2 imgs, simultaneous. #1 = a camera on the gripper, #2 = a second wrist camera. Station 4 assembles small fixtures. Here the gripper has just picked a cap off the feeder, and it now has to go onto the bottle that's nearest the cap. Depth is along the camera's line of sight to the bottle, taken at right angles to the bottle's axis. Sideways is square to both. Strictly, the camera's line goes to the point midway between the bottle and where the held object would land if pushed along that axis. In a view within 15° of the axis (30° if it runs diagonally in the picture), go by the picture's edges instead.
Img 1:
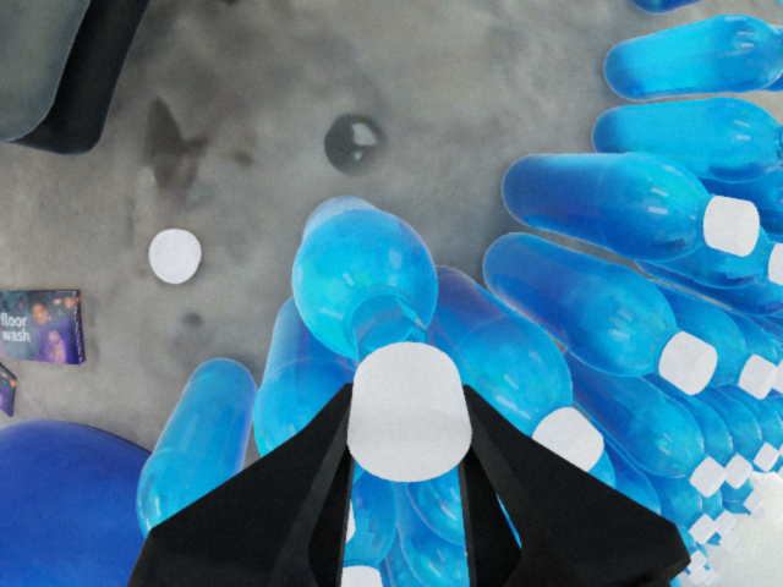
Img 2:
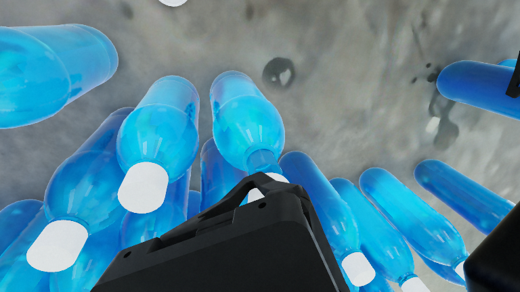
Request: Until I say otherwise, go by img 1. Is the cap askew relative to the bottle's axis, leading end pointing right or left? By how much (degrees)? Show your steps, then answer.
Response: Leading end at (406, 385)
20 mm back along its center line: (409, 436)
If it were straight, that would be at (424, 426)
The difference has a component of 18.0 px left
At about 4.05 px/mm, that's 18.0 / 4.05 = 4.4 mm
Its back end leans asin(4.4 / 20) = 13° that way, so its leading end points right
Answer: Right, 13°
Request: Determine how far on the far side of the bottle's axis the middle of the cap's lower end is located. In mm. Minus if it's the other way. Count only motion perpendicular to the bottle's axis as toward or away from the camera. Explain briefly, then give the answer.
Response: Img 1: leading end at (406, 385), bottle at (394, 351)
Img 2: leading end at (270, 191), bottle at (267, 175)
Let g be the gap along the axis, d the offset away from img 1's camera, and s the offset to the right in img 1
s ≈ -0.8 mm
In img 1 it looks 10.7 mm out along the axis: 0.47 g + 0.88 d + 0.01 s = 10.7
In img 2 it looks -2.4 mm across the axis (right is positive): -0.91 d + 0.42 s = -2.4
Solving: g = 18.5 mm, d = 2.3 mm
Answer: 2.3
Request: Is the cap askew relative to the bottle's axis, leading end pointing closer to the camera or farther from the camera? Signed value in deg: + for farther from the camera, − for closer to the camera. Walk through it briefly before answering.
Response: Leading end at (406, 385)
20 mm back along its center line: (409, 436)
If it were straight, that would be at (424, 426)
The difference has a component of 4.6 px farther from the camera
At about 3.02 px/mm, that's 4.6 / 3.02 = 1.5 mm
Its back end leans asin(1.5 / 20) = 4° that way, so its leading end points closer to the camera
Answer: -4
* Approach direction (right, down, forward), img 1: [-0.18, -0.30, 0.94]
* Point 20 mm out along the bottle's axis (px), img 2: (273, 191)
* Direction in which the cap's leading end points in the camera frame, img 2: [0.00, -0.37, 0.93]
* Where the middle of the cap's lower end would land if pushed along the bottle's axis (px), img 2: (264, 177)
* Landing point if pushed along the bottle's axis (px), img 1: (394, 357)
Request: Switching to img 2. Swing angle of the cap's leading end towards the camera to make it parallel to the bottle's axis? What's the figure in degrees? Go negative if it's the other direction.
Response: 10
